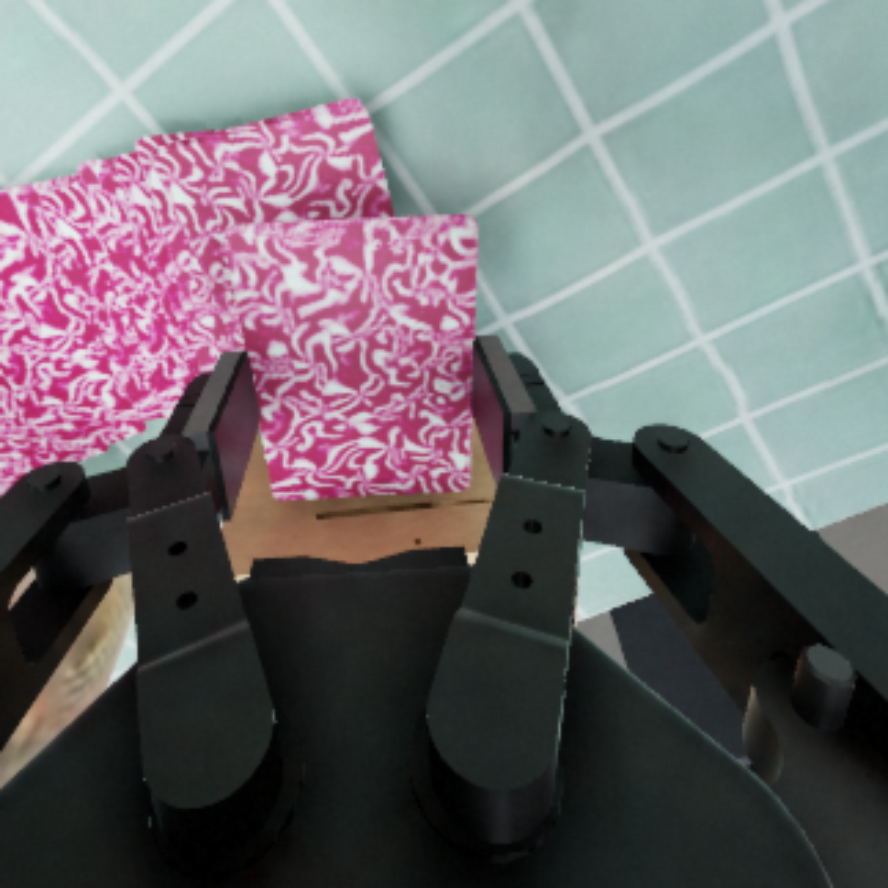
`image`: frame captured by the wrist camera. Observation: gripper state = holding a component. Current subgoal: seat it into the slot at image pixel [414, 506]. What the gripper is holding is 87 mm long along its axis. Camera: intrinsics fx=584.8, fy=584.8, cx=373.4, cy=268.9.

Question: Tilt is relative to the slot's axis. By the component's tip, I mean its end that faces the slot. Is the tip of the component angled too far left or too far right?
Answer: Too far left
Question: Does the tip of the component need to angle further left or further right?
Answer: Further right
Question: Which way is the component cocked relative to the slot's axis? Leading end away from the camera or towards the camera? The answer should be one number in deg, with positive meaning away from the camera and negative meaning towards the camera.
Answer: 0
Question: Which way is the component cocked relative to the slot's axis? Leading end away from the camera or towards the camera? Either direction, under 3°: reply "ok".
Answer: ok
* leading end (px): (371, 495)
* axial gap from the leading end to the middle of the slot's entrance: 3.0 mm
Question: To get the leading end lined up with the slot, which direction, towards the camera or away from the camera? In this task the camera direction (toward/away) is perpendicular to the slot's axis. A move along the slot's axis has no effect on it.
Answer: towards
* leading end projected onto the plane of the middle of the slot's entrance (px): (373, 502)
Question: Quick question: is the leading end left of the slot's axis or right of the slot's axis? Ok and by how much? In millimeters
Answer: left, 11.5 mm
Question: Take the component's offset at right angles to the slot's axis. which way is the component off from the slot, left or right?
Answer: left
